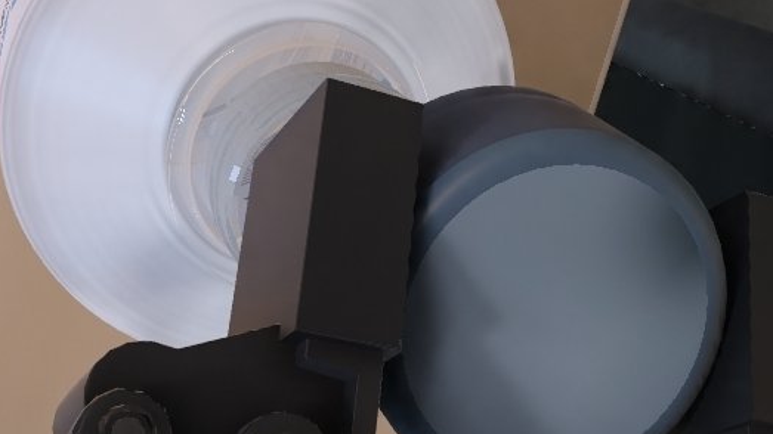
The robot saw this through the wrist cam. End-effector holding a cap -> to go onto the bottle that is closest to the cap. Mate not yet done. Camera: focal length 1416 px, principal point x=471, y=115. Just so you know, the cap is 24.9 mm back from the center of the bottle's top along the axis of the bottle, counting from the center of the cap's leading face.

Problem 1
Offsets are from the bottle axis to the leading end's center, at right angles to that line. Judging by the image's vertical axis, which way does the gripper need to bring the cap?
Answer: Down

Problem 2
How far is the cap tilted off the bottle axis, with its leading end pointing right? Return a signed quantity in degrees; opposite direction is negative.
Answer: 0.8

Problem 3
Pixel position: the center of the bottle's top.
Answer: x=344, y=204

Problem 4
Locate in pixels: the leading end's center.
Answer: x=487, y=254

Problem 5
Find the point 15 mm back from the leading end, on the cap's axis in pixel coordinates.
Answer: x=547, y=311

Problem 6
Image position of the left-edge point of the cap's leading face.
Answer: x=317, y=272

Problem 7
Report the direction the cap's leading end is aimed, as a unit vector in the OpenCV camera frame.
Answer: [-0.30, -0.21, 0.93]

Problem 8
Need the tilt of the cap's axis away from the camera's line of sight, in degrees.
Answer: 25.7°

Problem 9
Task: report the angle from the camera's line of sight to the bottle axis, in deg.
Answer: 21.4°

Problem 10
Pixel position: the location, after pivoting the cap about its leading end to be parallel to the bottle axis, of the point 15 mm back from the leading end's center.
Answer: x=549, y=313

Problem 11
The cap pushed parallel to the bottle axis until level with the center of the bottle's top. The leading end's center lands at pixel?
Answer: x=410, y=179
